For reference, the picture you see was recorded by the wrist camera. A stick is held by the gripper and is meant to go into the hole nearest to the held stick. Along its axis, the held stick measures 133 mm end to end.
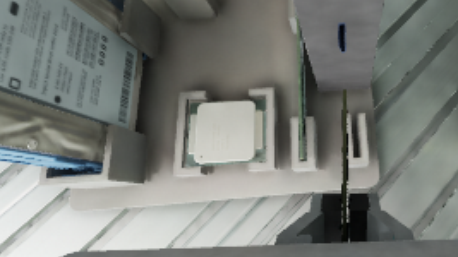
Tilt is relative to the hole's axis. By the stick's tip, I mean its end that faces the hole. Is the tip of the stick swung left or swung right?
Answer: It's swung right.
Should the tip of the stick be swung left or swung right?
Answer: It should be swung left.
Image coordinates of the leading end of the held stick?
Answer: (345, 98)
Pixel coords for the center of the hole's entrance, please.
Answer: (342, 39)
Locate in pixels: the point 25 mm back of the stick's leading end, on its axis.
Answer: (345, 147)
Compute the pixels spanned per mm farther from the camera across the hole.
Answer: 0.8
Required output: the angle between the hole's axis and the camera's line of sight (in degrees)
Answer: 63
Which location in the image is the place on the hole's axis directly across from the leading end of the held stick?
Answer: (346, 97)
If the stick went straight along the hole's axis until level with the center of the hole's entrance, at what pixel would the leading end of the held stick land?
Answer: (341, 40)
